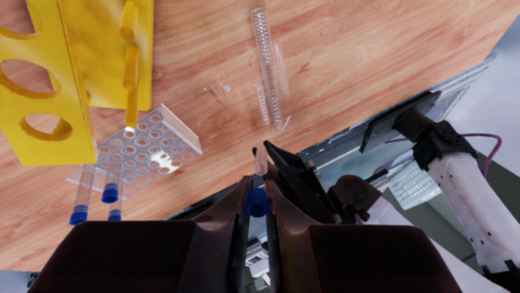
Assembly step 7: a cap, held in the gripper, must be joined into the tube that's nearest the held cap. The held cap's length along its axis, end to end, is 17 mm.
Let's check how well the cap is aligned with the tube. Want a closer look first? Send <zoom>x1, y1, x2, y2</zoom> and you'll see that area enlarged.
<zoom>210, 150, 310, 250</zoom>
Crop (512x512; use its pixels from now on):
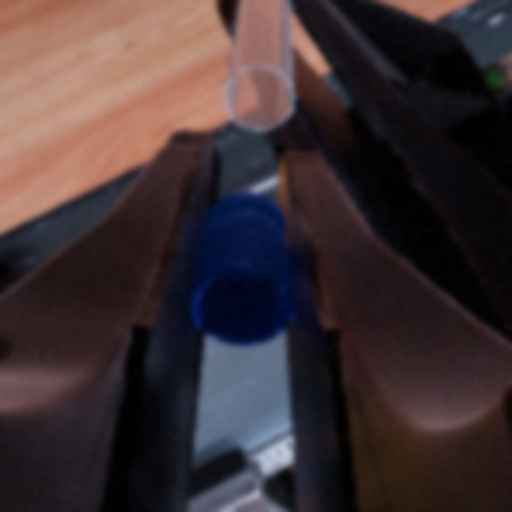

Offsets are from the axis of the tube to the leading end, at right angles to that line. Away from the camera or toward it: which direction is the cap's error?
Away from the camera.

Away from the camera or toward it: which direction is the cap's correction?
Toward the camera.

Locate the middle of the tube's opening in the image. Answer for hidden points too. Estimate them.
(258, 98)

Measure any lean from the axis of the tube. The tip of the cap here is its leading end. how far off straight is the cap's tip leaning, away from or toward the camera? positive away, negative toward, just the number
-10°

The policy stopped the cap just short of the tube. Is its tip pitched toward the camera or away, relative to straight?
Its tip is pitched toward the camera.

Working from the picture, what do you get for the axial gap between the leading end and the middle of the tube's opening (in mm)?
32.5

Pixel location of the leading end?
(245, 216)

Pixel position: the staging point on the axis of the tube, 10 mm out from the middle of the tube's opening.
(257, 123)

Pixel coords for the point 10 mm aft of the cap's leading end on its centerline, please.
(243, 269)

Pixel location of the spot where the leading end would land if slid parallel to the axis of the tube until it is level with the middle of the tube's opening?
(252, 115)

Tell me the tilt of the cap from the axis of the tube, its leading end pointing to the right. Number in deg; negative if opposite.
-1

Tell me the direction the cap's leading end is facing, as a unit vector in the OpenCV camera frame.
[0.02, -0.46, 0.89]
